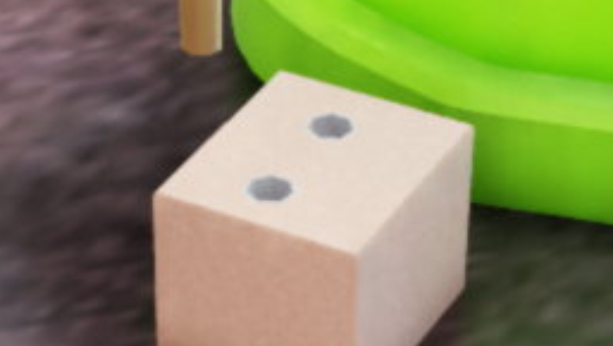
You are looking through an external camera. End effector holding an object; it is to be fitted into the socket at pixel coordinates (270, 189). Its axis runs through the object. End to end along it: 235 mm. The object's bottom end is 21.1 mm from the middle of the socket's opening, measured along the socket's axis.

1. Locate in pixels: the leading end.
[201, 46]

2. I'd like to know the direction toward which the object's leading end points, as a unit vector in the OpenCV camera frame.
[-0.02, 0.79, 0.61]

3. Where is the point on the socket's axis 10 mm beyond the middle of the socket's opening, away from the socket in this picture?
[270, 115]

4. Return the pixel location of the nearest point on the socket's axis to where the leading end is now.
[270, 31]

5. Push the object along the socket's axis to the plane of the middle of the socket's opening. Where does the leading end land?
[203, 205]

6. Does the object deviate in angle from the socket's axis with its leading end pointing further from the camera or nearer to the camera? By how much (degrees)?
1° nearer

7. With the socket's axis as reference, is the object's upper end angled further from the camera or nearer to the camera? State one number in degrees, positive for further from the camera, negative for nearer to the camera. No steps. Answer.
1

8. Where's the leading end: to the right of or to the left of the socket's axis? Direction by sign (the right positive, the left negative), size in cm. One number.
-0.8

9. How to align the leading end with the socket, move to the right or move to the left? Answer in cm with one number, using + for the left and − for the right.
-0.8

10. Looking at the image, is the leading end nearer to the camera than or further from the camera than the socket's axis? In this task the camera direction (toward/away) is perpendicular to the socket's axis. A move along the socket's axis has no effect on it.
nearer

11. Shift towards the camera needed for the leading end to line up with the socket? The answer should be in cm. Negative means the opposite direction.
-0.3
